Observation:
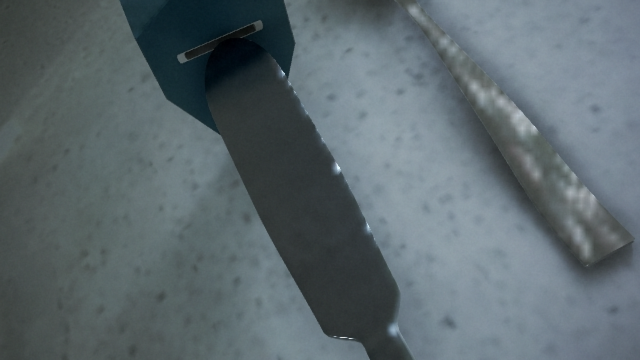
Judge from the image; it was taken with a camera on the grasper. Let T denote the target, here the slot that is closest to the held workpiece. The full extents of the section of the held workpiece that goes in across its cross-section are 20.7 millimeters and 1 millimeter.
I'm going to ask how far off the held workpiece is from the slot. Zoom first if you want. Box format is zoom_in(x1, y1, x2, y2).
zoom_in(120, 0, 380, 260)
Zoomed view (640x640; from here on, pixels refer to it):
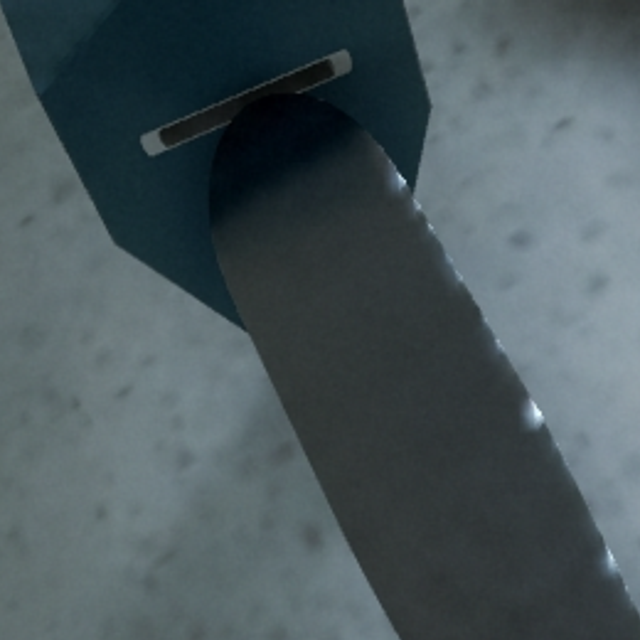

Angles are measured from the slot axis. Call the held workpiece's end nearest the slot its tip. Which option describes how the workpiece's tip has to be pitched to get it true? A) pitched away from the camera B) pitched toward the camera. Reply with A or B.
A

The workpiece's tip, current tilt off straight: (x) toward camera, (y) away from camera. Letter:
x

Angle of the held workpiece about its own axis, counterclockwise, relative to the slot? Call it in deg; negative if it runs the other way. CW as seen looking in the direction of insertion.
17

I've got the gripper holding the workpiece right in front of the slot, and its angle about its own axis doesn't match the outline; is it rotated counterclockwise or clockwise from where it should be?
It's rotated 17° counterclockwise from where it should be.

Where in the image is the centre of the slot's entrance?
x=247, y=102

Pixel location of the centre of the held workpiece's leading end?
x=248, y=107

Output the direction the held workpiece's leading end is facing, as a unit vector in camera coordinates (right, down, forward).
[-0.41, -0.74, 0.54]

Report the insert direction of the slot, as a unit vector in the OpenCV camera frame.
[-0.39, -0.70, 0.60]

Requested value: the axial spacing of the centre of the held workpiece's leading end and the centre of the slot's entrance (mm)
1.0 mm

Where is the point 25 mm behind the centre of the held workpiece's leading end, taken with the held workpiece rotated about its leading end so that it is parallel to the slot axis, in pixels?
x=317, y=238

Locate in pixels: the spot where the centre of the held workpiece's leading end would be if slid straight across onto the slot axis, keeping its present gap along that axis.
x=250, y=107

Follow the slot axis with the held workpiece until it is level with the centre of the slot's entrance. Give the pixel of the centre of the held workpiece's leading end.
x=245, y=102

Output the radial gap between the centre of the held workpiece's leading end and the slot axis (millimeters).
0.3 mm
